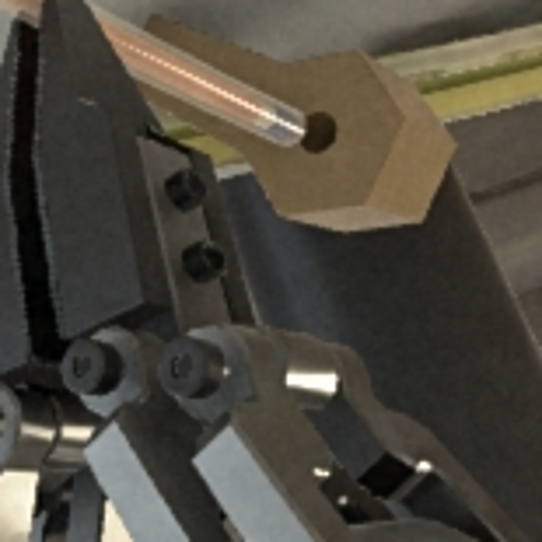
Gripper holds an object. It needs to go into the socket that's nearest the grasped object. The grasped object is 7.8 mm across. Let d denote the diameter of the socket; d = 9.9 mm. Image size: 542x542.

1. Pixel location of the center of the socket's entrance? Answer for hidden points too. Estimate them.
(317, 132)
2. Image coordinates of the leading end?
(291, 129)
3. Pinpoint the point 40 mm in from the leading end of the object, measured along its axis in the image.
(160, 64)
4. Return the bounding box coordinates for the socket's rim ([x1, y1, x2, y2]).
[298, 111, 337, 153]
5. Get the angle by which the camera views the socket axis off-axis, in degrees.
29 degrees
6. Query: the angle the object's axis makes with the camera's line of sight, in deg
39 degrees
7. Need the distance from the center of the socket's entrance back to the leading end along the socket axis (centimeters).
2.62 cm
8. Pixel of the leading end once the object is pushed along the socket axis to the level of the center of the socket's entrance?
(346, 151)
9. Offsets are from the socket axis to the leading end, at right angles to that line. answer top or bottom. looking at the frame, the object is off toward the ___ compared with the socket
bottom
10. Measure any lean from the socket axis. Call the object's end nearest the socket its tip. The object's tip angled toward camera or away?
toward
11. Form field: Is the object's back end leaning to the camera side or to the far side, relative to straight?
The back end leans 8° to the far side.
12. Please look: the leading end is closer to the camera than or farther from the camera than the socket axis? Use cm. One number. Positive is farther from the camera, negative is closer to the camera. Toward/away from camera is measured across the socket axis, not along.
-0.87
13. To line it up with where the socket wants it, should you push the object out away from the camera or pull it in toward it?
Push out
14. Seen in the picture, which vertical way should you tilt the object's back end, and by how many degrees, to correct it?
Down, 2°
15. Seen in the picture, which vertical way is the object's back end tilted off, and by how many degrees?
Up, 2°
